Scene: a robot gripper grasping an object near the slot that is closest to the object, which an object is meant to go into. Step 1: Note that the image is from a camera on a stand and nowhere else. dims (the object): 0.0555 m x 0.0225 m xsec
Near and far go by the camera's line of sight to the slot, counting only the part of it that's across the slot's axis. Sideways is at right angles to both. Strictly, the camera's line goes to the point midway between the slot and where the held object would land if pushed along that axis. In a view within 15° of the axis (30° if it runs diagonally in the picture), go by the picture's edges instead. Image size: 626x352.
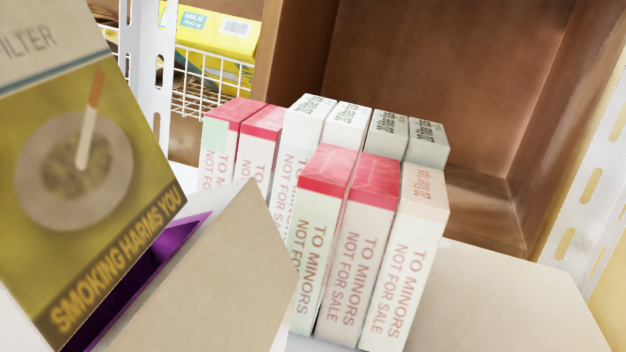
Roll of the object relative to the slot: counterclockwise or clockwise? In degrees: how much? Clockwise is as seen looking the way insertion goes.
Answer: 1° counterclockwise
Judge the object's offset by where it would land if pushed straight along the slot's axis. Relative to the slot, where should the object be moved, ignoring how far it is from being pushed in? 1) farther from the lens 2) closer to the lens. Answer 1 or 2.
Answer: 1
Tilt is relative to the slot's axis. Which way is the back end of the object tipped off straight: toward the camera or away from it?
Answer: The back end is tipped toward the camera.
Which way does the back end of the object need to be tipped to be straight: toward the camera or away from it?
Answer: The back end needs to be tipped away from the camera.
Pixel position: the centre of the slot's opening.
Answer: (114, 284)
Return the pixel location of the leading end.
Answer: (101, 268)
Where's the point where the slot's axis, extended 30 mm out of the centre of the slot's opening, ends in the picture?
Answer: (50, 182)
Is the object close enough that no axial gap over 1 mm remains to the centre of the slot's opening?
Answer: no
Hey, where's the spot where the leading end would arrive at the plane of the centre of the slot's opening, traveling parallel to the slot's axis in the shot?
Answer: (116, 291)
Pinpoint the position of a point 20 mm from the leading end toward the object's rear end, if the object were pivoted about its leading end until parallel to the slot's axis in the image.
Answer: (57, 197)
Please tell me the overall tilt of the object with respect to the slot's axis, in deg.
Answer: 4
